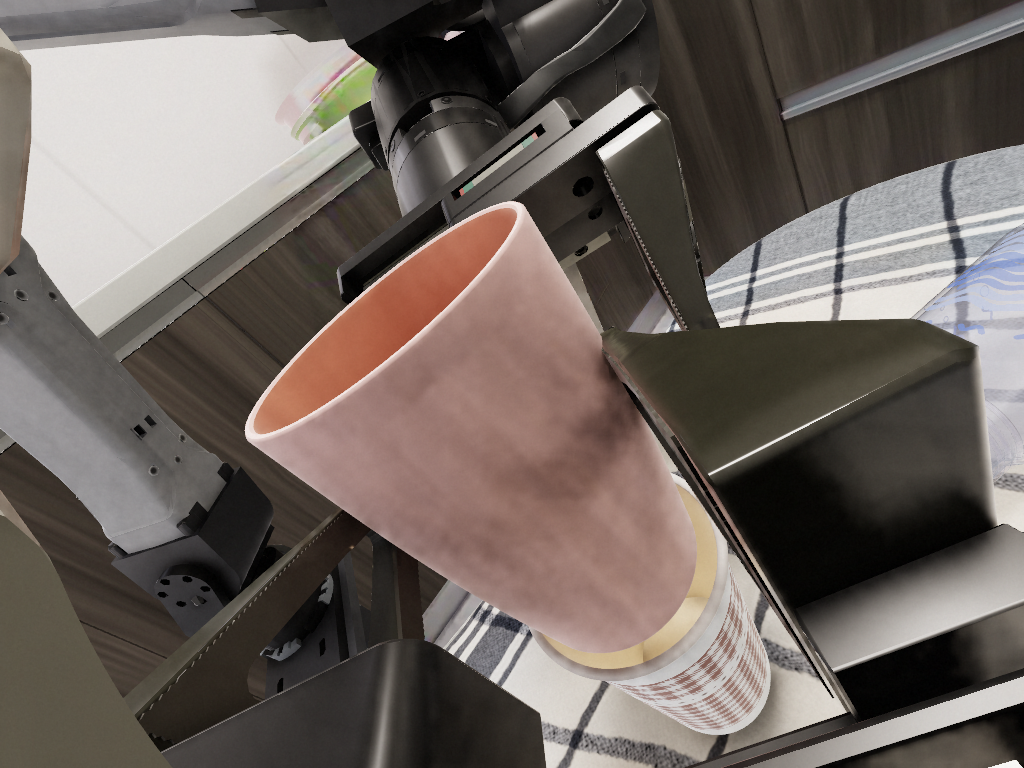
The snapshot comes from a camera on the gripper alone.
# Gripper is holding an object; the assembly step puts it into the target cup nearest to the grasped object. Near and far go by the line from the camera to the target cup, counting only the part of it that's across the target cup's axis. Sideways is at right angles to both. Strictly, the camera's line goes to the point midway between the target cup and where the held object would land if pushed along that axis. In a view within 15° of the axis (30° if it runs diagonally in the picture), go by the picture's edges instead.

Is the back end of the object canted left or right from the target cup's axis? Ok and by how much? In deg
0°
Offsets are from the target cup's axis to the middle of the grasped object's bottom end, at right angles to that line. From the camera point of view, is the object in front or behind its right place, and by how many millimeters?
In front, 2.9 mm
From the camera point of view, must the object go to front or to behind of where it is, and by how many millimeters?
To behind, 2.9 mm
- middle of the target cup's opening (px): (610, 554)
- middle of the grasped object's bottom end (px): (607, 557)
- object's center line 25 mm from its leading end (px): (569, 515)
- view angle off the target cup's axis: 38°
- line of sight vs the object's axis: 38°
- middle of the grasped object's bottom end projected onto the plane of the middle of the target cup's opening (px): (612, 562)
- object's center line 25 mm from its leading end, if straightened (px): (570, 515)
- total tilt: 1°
